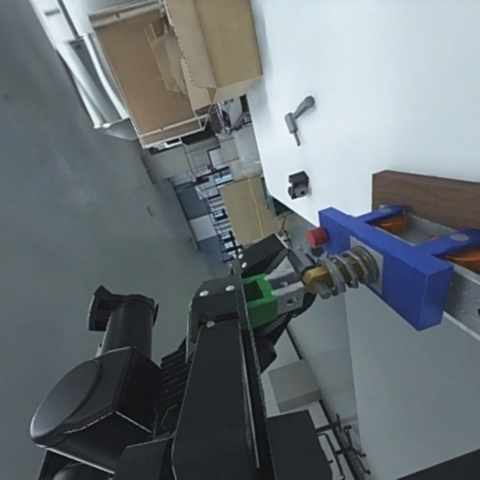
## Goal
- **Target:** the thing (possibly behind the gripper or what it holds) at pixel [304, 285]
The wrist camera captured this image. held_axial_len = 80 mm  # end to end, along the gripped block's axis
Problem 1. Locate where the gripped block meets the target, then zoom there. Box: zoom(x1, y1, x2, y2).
zoom(230, 250, 330, 350)
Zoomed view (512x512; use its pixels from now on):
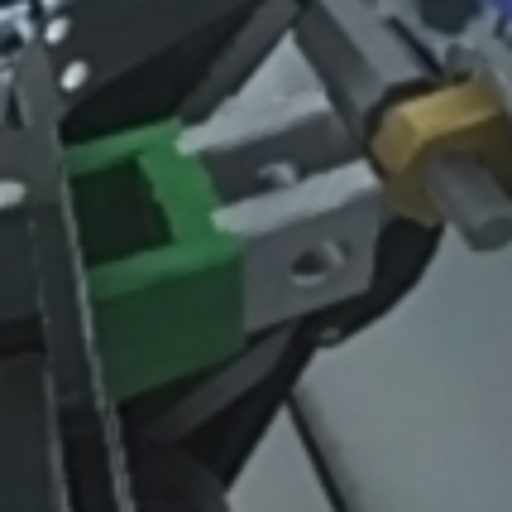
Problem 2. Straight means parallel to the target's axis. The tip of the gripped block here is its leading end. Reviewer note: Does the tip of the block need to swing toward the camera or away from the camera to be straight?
The tip needs to swing 7° toward the camera.
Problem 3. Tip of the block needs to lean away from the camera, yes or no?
No
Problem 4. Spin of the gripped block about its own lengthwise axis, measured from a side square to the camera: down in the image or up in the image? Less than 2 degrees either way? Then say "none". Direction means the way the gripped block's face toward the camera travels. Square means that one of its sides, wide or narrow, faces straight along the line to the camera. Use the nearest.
up
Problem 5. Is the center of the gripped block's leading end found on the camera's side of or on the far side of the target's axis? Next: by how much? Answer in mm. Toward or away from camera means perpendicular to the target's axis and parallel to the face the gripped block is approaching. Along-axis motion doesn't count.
Unclear from this view: probably between 2 mm to the camera's side and 10 mm to the far side. A closer look or another angle would help.
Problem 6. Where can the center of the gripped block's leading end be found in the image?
[344, 187]
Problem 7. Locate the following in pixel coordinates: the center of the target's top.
[380, 179]
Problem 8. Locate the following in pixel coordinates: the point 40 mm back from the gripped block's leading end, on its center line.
[88, 275]
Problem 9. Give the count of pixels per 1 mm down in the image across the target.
7.2
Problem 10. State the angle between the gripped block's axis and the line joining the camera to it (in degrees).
71 degrees
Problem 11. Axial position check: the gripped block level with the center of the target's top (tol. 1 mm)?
no
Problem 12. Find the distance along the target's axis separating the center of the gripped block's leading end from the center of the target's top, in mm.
5 mm
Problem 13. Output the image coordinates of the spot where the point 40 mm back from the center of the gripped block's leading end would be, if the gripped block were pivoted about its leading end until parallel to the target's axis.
[87, 274]
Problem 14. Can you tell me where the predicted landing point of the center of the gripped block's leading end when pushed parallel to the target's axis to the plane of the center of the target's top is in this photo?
[376, 176]
